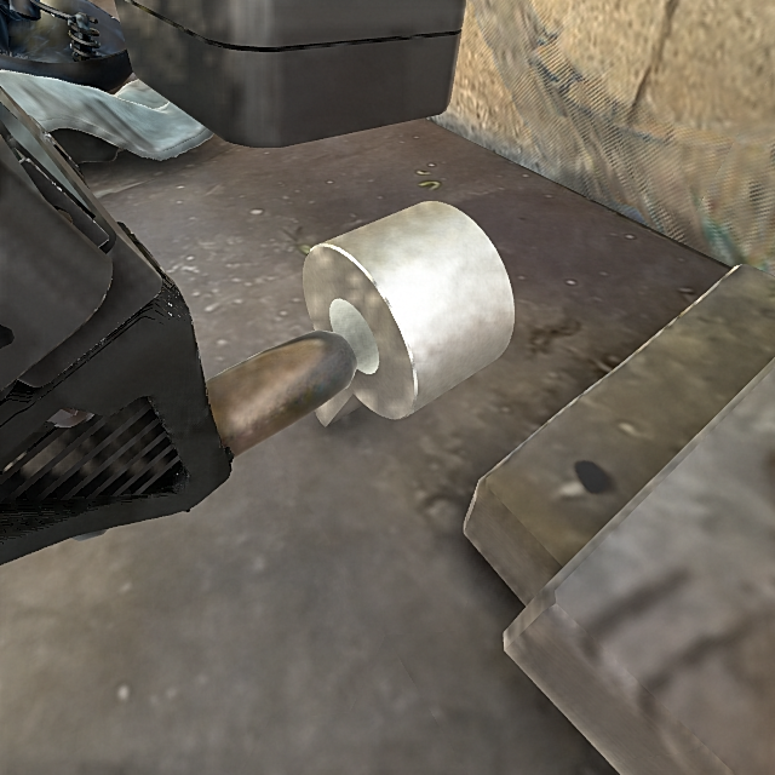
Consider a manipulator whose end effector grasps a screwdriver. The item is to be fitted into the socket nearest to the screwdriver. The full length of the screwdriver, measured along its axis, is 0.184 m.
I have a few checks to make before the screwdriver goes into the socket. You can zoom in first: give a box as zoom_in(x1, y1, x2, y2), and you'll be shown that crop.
zoom_in(200, 210, 420, 430)
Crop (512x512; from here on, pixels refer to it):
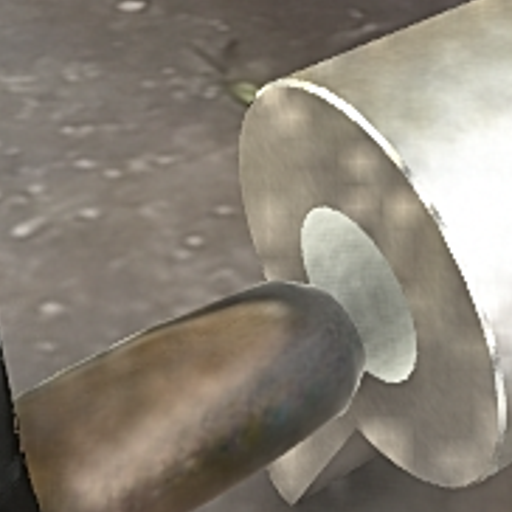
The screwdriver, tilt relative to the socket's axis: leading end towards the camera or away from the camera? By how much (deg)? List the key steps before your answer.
Leading end at [340, 329]
30 mm back along its center line: [148, 434]
If it were straight, that would be at [147, 432]
The difference has a component of 0.1 px away from the camera
At about 1.59 px/mm, that's 0.1 / 1.59 = 0.1 mm
Its tail end leans asin(0.1 / 30) = 0° that way
=> 0°
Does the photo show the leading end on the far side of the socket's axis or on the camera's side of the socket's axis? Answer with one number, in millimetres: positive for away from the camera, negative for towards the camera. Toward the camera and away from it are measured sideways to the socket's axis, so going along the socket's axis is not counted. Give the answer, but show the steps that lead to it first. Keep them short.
Leading end at [340, 329], socket at [357, 298]
Gap along the axis ≈ 1.7 mm
Pushed straight in, it lands at [350, 324]
Its miss has a component of 17.8 px away from the camera
Scale that way ≈ 2.91 px/mm
Offset = 17.8 / 2.91 = 6.1 mm
=> 6.1
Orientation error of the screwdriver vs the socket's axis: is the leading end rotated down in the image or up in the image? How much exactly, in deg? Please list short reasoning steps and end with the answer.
Leading end at [340, 329]
30 mm back along its center line: [148, 434]
If it were straight, that would be at [147, 432]
The difference has a component of 2.0 px down in the image
At about 7.93 px/mm, that's 2.0 / 7.93 = 0.3 mm
Its tail end leans asin(0.3 / 30) = 1° that way, so its leading end points up in the image
=> up, 1°
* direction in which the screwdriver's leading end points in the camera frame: [0.78, -0.47, 0.41]
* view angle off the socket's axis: 66°
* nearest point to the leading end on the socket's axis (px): [346, 303]
